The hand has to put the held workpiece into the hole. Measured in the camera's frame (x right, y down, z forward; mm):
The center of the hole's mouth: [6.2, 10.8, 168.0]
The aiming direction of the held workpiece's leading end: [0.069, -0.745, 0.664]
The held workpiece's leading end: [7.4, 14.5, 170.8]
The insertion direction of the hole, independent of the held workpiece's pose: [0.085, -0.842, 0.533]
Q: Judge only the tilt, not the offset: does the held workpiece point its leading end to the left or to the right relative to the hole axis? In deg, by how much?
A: Left, 1°
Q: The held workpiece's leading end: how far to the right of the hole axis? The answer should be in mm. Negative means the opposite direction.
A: +1.4
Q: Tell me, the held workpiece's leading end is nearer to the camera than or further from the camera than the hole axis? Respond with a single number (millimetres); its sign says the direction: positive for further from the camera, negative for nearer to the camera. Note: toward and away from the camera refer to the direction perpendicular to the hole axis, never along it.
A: +4.3
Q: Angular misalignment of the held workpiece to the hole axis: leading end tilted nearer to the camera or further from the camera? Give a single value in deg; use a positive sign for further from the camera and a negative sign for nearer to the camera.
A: +9
